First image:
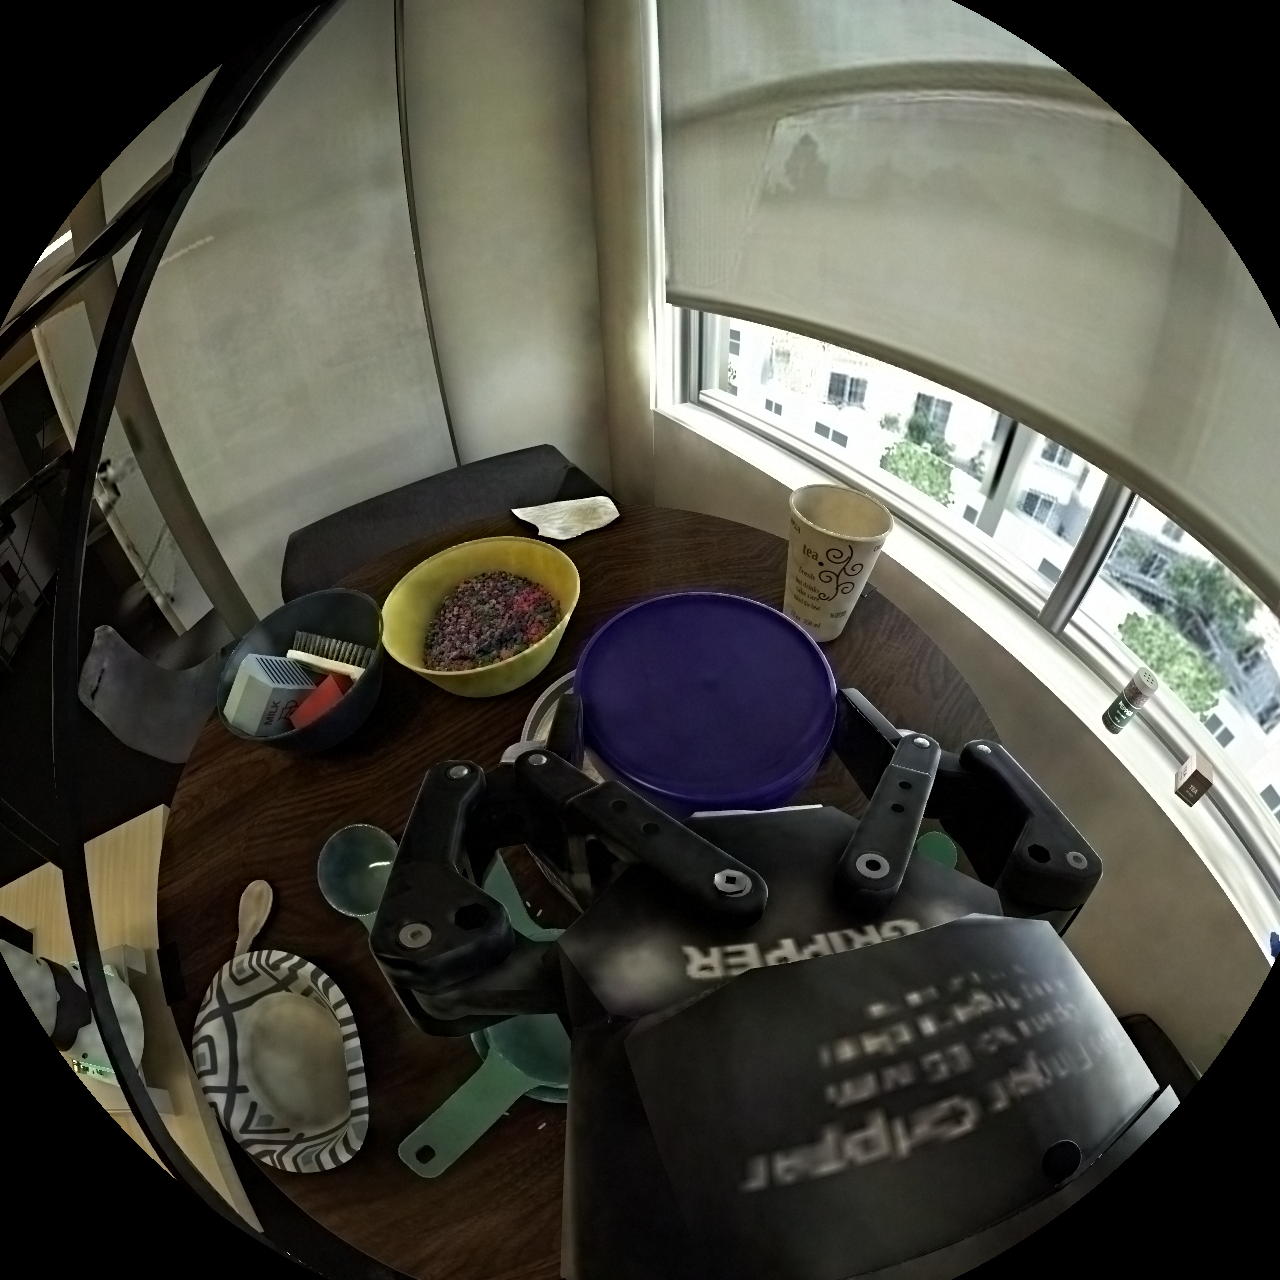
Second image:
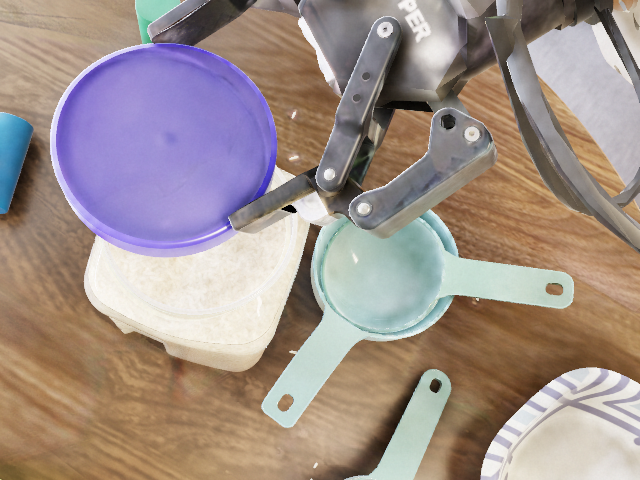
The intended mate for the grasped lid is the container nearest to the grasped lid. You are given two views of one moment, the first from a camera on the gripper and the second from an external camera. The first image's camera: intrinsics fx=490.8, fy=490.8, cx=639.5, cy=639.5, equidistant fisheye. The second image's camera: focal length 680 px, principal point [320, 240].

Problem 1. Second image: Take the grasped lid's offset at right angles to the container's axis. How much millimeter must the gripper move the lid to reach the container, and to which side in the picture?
9 mm to the right
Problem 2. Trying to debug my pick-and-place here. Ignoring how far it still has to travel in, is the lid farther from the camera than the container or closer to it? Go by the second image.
Farther
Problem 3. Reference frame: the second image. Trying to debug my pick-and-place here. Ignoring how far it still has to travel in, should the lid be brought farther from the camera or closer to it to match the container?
Closer
